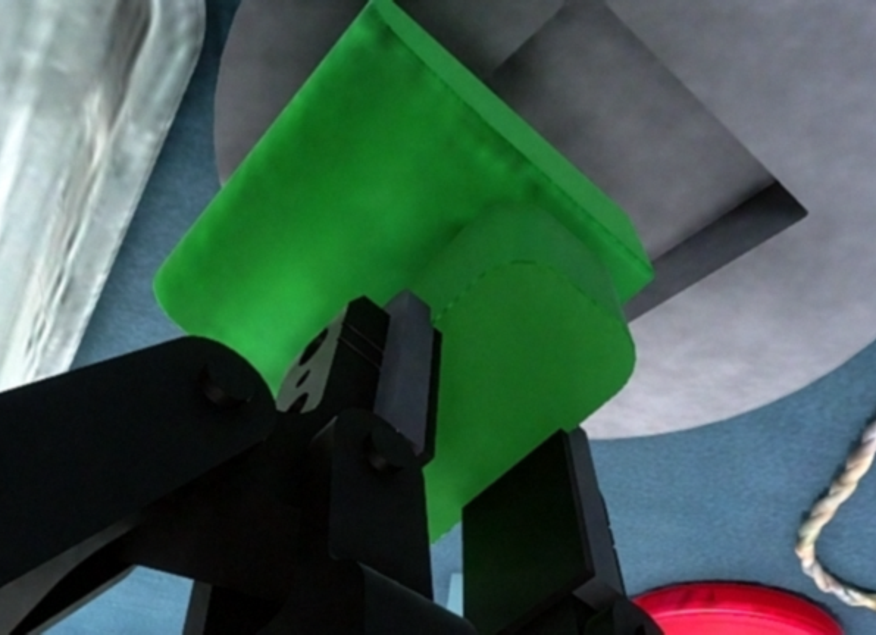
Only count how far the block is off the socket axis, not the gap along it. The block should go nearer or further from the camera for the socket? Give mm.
Further, 2 mm.
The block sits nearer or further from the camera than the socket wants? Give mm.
Nearer, 2 mm.
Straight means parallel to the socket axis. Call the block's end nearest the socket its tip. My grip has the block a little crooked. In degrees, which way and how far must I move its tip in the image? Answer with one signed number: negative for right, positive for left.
-5°
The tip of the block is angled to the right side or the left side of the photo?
It is angled to the left side.
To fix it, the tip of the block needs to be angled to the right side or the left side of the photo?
It needs to be angled to the right side.
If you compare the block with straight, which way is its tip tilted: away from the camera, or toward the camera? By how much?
Away from the camera, 15 degrees
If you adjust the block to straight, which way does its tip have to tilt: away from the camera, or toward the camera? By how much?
Toward the camera, 15 degrees
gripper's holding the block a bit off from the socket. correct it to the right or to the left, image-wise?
to the right
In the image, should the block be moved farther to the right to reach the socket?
Yes
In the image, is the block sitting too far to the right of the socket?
No
